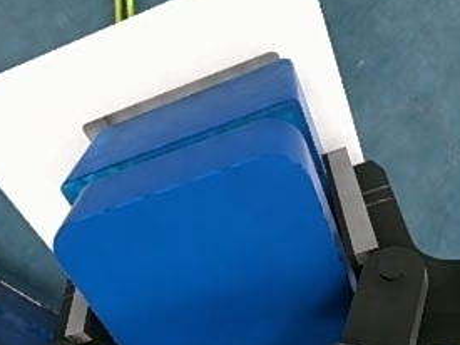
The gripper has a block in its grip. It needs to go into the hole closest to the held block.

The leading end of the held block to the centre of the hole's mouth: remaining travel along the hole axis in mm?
4 mm

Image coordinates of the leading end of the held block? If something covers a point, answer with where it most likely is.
[230, 184]

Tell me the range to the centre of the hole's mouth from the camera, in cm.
16.7 cm

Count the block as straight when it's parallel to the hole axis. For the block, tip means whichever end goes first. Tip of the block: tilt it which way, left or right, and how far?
3° to the left

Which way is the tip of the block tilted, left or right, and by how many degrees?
Right, 3 degrees

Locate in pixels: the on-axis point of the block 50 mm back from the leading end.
[218, 284]

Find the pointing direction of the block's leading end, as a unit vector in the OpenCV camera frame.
[0.03, -0.53, 0.85]

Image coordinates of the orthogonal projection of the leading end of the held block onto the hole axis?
[216, 181]

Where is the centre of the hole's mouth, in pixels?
[216, 174]

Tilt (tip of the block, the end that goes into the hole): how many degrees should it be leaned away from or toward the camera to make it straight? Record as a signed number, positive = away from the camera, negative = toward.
-5°

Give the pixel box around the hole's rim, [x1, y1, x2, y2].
[79, 48, 336, 268]

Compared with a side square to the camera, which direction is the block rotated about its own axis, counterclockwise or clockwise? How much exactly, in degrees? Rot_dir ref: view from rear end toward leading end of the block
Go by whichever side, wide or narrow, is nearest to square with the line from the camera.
Counterclockwise, 29°

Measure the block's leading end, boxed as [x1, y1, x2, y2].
[95, 55, 352, 282]

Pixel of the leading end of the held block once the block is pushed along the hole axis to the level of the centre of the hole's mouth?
[230, 176]

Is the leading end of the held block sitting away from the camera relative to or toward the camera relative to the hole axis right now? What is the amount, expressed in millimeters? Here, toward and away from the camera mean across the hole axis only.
Away, 1 mm

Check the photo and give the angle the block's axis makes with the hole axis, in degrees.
6°
